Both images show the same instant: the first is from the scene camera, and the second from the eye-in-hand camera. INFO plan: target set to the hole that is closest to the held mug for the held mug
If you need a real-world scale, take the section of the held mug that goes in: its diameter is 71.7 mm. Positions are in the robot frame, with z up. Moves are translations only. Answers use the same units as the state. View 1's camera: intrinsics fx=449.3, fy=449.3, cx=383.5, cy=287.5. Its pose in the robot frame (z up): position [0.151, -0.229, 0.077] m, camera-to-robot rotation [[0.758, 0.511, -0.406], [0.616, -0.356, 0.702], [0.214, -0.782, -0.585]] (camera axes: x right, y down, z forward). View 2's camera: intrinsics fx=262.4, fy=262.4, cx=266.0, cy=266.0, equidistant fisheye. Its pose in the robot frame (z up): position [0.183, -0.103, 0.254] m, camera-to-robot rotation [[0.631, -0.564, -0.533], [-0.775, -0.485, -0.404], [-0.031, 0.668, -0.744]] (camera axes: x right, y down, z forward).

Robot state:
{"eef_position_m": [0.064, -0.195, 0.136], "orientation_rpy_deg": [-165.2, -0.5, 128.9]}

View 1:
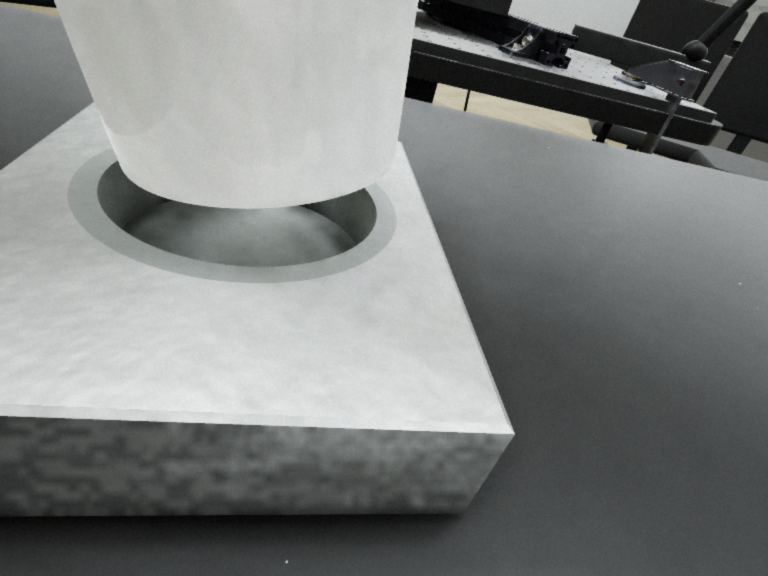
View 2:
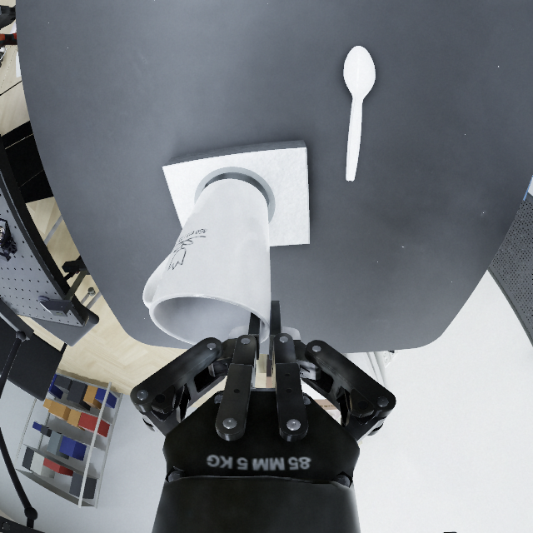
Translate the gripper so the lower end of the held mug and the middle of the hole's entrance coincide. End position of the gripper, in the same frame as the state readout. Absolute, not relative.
[0.061, -0.197, 0.124]
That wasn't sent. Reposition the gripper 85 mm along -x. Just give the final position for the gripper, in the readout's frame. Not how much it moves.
[-0.021, -0.195, 0.136]
